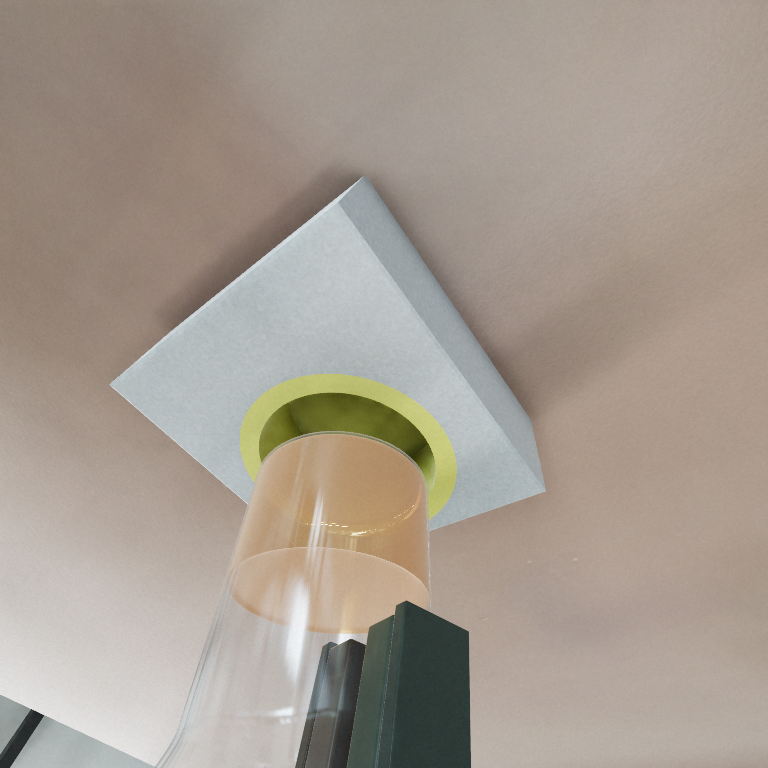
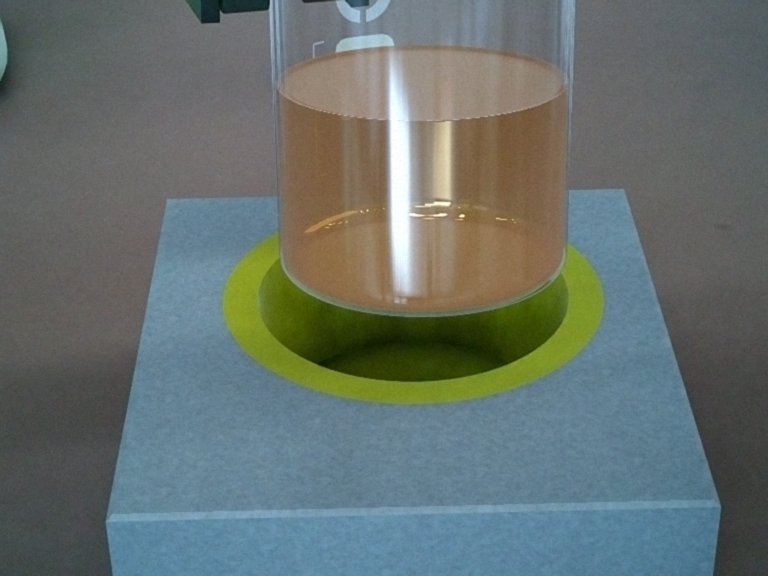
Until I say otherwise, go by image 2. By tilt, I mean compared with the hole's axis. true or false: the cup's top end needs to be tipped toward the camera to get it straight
true
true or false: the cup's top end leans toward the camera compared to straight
false
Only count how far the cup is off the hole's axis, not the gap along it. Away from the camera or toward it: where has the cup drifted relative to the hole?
Away from it
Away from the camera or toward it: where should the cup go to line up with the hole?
Toward it
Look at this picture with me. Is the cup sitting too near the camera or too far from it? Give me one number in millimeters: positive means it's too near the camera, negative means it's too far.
-3.4 mm
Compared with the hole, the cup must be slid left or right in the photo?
Left
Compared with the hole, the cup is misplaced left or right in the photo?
Right
